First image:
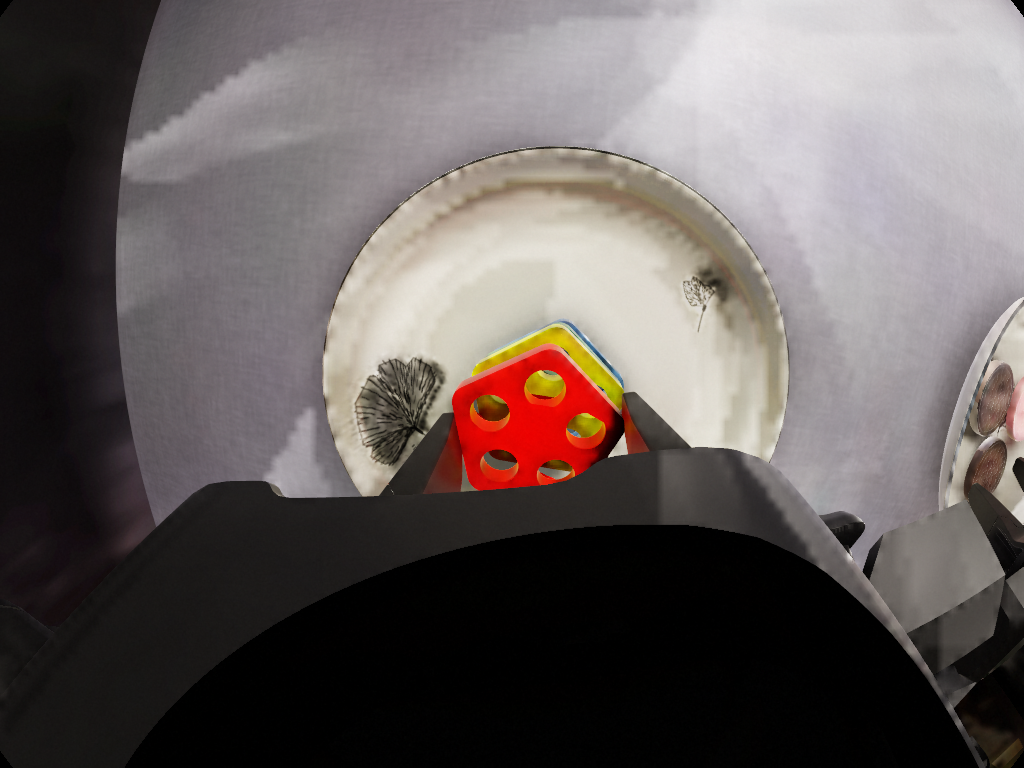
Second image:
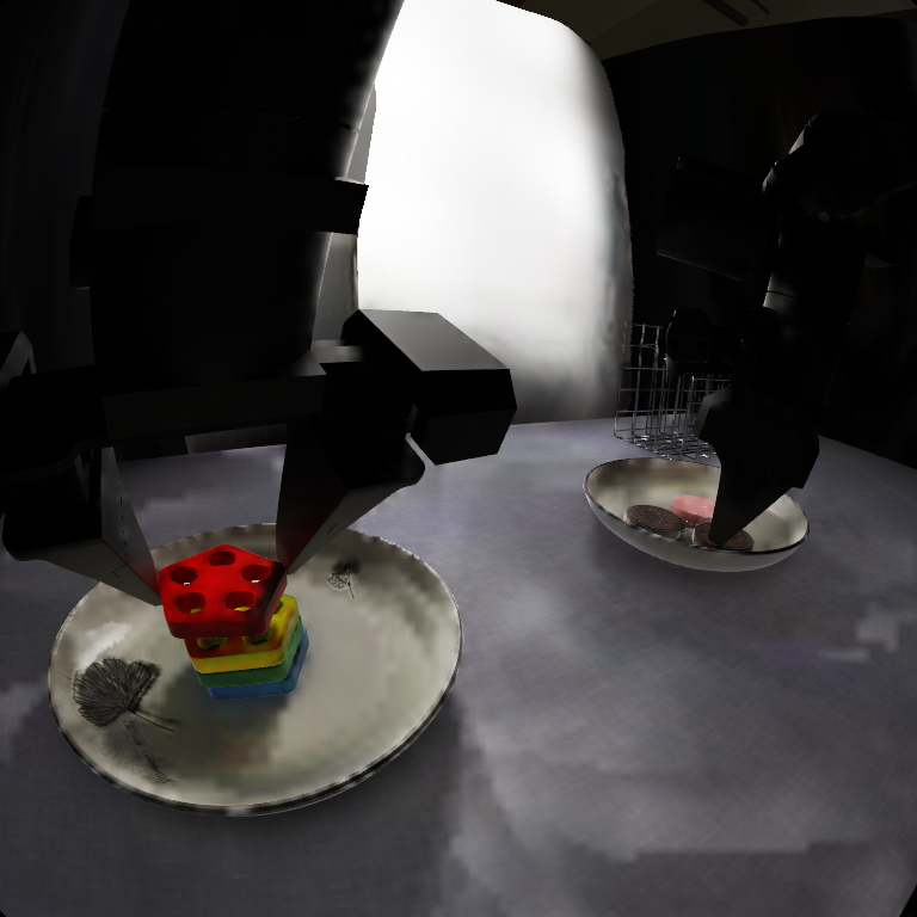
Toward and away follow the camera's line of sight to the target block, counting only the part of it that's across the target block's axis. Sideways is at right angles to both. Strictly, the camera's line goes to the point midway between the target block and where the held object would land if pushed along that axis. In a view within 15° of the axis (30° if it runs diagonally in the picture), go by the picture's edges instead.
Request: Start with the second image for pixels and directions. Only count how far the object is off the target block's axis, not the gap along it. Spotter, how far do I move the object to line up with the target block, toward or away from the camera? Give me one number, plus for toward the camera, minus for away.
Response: -2.3 mm
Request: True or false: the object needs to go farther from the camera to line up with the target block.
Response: True
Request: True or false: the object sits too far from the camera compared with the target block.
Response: False
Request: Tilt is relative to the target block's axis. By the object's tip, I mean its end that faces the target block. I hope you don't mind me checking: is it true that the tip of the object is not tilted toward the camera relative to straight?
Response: Yes
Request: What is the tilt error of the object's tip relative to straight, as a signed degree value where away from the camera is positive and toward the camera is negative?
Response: +3.7°
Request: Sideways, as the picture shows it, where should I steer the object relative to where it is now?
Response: Further right
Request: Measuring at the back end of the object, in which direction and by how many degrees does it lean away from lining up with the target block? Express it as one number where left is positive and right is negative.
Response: -2.2°
